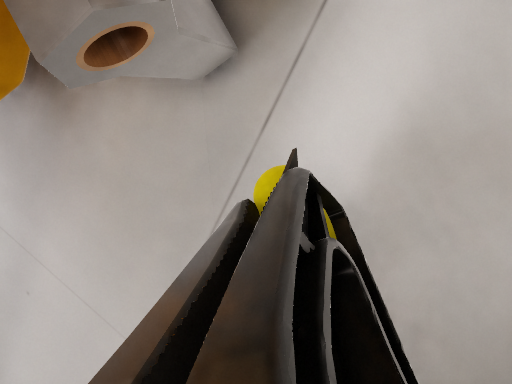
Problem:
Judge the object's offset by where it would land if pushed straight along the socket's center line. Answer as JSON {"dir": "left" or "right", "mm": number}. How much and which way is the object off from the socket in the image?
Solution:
{"dir": "right", "mm": 14}

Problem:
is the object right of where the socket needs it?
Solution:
yes

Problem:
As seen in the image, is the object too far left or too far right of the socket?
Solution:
Too far right

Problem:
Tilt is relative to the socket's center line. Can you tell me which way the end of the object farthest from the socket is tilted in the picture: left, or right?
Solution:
Left

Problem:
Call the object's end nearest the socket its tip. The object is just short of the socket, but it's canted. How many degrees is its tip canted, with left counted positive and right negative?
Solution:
-6°

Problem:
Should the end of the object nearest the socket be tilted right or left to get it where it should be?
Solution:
left

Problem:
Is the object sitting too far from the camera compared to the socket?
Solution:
No

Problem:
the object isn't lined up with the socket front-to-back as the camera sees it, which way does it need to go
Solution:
back, away from the camera
